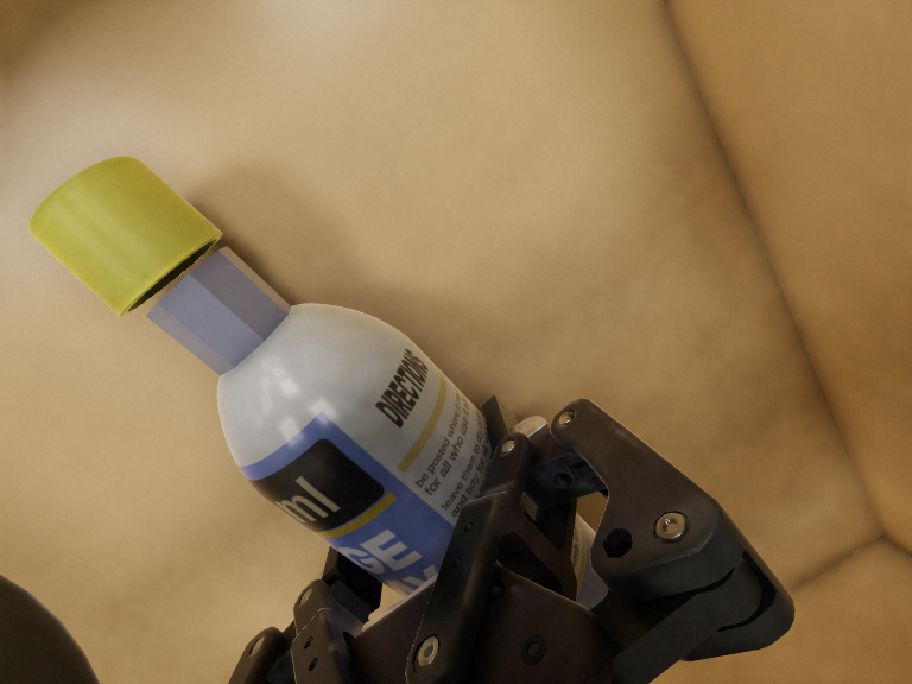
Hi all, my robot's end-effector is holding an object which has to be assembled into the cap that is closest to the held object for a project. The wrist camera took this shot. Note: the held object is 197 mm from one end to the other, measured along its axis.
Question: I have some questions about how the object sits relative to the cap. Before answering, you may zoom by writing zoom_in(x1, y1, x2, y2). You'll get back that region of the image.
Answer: zoom_in(30, 100, 410, 480)
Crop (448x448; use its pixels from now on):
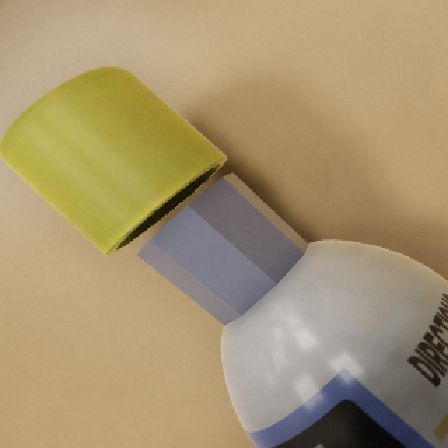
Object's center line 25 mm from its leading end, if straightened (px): (268, 286)
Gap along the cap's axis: 3.1 mm
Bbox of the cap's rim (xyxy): [115, 163, 220, 249]
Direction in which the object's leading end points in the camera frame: [-0.62, -0.69, -0.38]
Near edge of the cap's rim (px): (166, 202)
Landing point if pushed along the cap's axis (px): (175, 202)
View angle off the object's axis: 86.6 deg
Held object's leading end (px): (186, 211)
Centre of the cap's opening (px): (170, 205)
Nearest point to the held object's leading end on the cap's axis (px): (181, 215)
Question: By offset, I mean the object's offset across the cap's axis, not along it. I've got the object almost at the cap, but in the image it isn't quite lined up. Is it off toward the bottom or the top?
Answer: top
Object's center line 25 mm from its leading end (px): (269, 285)
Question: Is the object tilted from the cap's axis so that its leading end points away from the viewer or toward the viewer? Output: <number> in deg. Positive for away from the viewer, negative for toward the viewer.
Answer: 0.8
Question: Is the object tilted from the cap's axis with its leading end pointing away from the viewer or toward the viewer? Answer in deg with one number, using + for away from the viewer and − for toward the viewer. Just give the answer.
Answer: 0.8
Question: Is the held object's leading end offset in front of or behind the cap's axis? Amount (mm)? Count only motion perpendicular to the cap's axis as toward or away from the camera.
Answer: Unclear from this view: probably between 15.0 mm in front and 3.0 mm behind. I'd look again from closer, or from another side.
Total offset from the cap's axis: 1.6 mm
